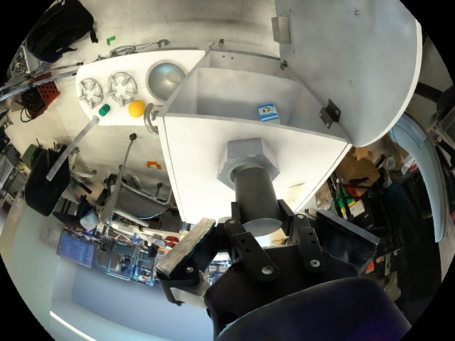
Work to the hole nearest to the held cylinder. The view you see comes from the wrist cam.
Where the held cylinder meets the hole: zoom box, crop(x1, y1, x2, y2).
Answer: crop(190, 140, 310, 260)
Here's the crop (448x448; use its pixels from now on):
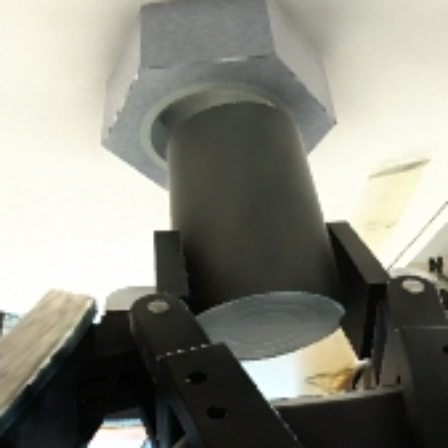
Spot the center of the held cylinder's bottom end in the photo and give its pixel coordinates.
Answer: [233, 147]
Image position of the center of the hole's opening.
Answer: [218, 135]
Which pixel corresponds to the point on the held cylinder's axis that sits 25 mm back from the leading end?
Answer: [245, 213]
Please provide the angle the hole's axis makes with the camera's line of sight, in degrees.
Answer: 52°
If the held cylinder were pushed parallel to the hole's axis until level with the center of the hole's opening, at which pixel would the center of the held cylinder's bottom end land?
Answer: [232, 130]
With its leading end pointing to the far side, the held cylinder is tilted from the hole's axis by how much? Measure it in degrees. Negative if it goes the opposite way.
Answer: +2
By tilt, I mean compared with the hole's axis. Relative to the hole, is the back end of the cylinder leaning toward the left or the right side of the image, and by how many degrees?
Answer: Toward the right side, 4 degrees
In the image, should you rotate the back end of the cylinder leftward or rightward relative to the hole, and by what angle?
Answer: Leftward, 4°
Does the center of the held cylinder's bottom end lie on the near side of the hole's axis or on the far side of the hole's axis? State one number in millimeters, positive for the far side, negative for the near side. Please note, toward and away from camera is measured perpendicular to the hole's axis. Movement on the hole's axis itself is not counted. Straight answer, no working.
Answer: -2.4
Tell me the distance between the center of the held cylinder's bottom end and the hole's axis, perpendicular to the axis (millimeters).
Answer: 5.2 mm
